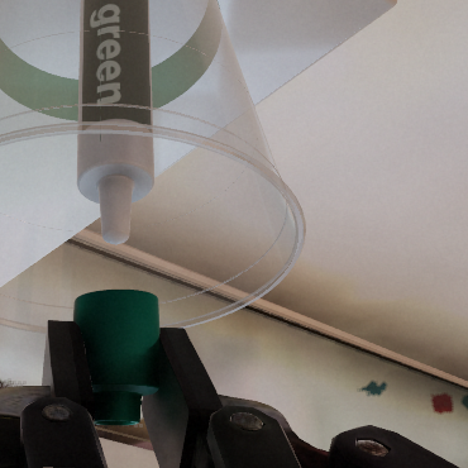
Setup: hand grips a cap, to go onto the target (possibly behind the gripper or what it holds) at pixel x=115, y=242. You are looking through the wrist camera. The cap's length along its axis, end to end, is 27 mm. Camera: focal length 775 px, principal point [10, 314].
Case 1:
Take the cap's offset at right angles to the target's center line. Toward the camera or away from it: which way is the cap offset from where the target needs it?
Away

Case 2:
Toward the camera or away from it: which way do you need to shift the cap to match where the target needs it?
Toward

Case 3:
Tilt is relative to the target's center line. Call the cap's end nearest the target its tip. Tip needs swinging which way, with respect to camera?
Away from the camera.
